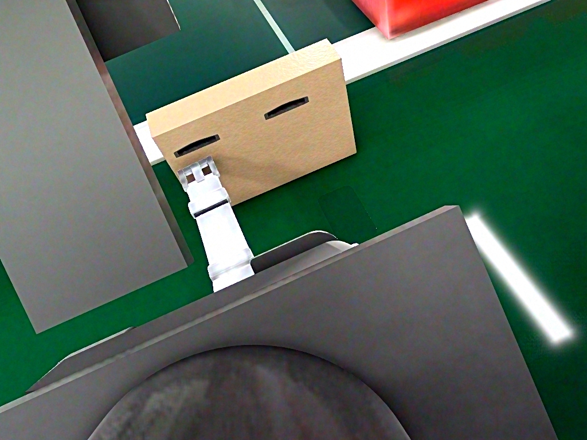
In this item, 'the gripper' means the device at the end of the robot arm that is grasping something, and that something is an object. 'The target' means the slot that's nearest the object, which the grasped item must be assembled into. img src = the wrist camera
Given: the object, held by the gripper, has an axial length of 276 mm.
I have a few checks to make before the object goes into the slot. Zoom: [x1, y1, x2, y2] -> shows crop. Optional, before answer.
[120, 80, 300, 260]
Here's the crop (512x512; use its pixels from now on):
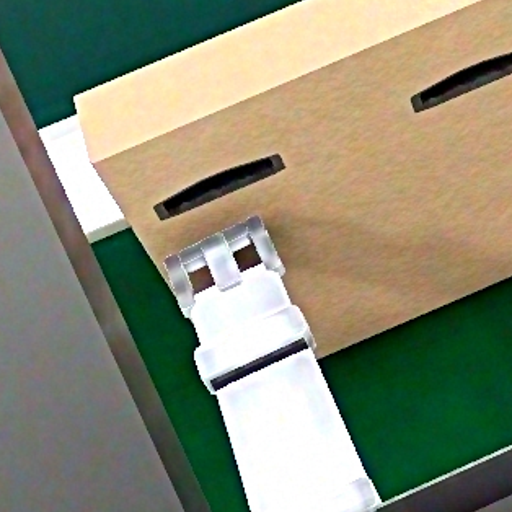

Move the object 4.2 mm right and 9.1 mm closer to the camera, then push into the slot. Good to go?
Not yet. Tilt the object's rear end 6° farther from the camera, pivoting on its leading end. Then make that move, and push it straight in.
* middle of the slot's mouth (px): (218, 185)
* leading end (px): (212, 237)
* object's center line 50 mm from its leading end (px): (267, 403)
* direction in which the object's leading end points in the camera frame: [-0.33, -0.64, 0.69]
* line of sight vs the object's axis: 36°
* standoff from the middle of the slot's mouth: 3.5 mm
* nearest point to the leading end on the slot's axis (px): (222, 196)
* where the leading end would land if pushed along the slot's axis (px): (208, 226)
